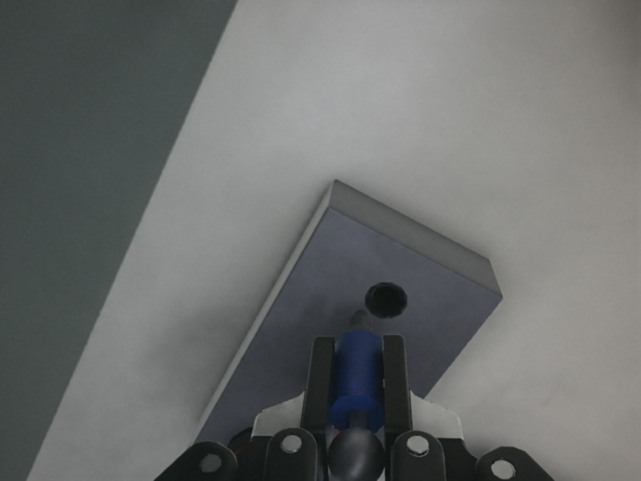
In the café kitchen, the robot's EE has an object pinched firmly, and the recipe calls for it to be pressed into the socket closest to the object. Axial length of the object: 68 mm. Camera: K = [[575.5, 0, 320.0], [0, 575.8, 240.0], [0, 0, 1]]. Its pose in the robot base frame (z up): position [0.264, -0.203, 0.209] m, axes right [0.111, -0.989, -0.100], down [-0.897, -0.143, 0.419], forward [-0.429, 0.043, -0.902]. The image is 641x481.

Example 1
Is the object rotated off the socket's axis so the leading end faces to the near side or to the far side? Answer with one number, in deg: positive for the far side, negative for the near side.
-5.5

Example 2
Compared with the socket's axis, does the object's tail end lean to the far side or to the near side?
far side

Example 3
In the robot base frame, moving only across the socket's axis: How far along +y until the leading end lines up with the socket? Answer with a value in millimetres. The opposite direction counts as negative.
-8.4

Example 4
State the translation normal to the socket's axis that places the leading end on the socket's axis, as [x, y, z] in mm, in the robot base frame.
[2.7, -8.4, 0.0]

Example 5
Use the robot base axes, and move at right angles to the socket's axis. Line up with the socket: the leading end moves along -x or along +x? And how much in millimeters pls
2.7 mm +x

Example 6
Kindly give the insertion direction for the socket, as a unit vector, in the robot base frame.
[0.00, 0.00, -1.00]

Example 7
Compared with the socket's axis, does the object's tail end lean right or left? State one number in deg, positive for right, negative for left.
1.1

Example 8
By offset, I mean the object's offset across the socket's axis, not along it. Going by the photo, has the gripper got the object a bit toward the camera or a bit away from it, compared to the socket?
A bit away from the camera, 1.6 mm.

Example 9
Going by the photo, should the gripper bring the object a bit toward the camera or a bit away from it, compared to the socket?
A bit toward the camera, 1.6 mm.

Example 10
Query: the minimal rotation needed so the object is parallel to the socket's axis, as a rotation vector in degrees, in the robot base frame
[-2, 5, 0]

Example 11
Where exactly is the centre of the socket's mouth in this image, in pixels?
(386, 300)

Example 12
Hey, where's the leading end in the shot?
(360, 314)

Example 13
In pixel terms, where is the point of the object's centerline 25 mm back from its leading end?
(359, 364)

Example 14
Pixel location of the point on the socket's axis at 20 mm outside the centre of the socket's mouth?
(386, 332)

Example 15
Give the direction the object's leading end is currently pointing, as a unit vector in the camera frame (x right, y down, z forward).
[0.08, -0.50, 0.86]

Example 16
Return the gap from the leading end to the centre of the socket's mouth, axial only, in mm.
7.6

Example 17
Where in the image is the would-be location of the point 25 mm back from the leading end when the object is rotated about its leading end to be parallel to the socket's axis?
(357, 358)

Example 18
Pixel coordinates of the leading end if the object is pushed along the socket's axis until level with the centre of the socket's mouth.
(361, 303)
